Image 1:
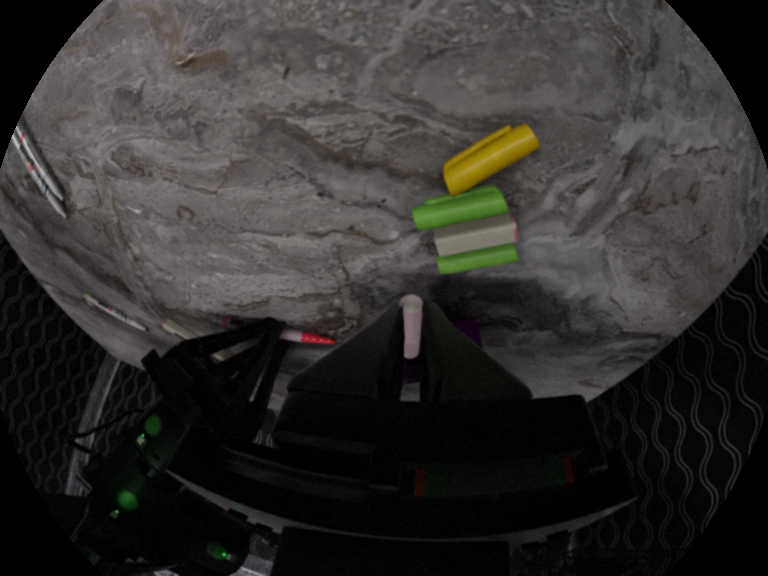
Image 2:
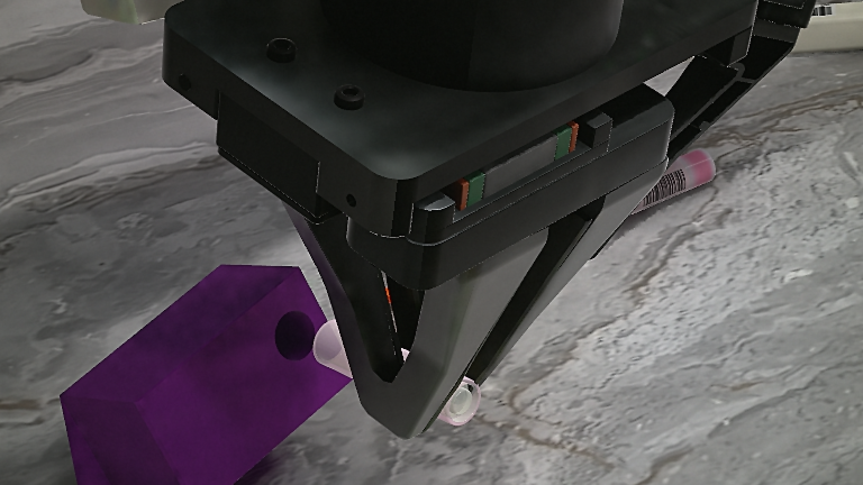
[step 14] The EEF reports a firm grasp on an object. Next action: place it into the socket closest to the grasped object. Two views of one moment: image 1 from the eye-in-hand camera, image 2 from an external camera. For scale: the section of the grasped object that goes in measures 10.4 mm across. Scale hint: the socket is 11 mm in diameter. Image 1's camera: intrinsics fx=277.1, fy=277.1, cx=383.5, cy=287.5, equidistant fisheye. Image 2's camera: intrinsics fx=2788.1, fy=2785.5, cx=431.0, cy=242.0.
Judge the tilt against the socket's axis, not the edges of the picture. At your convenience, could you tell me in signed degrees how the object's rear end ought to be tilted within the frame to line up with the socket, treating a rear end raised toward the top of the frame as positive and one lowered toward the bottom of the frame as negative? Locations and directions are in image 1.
-18°
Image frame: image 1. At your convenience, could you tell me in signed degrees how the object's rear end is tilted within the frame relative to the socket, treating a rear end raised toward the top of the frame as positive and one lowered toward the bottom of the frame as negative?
+18°
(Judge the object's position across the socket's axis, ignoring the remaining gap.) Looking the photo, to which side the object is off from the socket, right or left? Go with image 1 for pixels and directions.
Left
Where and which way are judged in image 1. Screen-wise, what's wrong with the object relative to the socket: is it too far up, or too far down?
It's too far up on the screen.
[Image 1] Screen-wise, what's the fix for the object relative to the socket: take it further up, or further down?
Take it further down on the screen.
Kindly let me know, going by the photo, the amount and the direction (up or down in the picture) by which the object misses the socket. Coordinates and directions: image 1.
Up, 2.3 mm
